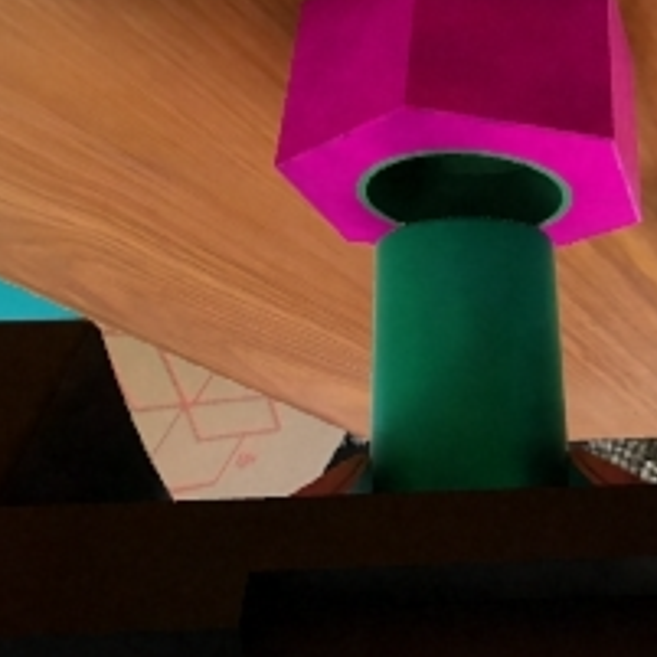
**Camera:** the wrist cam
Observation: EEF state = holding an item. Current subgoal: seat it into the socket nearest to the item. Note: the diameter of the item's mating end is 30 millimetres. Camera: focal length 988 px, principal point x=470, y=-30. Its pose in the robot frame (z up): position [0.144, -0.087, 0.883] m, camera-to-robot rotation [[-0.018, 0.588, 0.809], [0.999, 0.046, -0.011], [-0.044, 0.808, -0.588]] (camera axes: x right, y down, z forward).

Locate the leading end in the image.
x=464, y=242
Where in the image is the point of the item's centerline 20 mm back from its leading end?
x=467, y=369
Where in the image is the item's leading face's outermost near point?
x=466, y=215
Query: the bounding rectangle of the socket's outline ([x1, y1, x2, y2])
[366, 153, 562, 234]
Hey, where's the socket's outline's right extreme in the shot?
x=563, y=202
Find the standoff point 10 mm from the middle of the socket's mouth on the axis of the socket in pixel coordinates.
x=461, y=257
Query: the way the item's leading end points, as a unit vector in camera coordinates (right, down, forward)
[-0.02, -0.85, 0.52]
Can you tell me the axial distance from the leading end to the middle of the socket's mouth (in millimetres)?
4.2
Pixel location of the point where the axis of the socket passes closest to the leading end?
x=462, y=222
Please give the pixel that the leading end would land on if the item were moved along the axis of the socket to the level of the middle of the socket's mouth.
x=466, y=219
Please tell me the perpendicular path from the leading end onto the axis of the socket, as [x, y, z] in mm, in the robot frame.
[-9.1, -0.5, 0.0]
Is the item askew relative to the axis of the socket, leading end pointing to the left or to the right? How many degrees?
4° left
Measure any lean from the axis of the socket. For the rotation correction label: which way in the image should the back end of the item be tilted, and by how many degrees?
Left, 4°
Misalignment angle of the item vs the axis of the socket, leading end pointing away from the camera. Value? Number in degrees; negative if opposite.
-4
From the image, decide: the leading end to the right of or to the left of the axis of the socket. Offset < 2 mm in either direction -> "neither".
neither
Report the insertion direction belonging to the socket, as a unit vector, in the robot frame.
[0.00, 0.00, -1.00]
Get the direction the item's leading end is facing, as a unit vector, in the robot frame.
[-0.08, -0.06, -0.99]
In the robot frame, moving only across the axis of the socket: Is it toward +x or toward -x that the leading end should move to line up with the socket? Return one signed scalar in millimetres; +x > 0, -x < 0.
-9.1
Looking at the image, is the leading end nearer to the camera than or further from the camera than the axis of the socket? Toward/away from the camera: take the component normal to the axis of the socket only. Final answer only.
Further
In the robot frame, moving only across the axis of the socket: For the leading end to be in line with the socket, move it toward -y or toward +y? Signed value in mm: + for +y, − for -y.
-0.5
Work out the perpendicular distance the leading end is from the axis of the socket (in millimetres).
9.1
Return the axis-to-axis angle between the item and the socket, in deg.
6
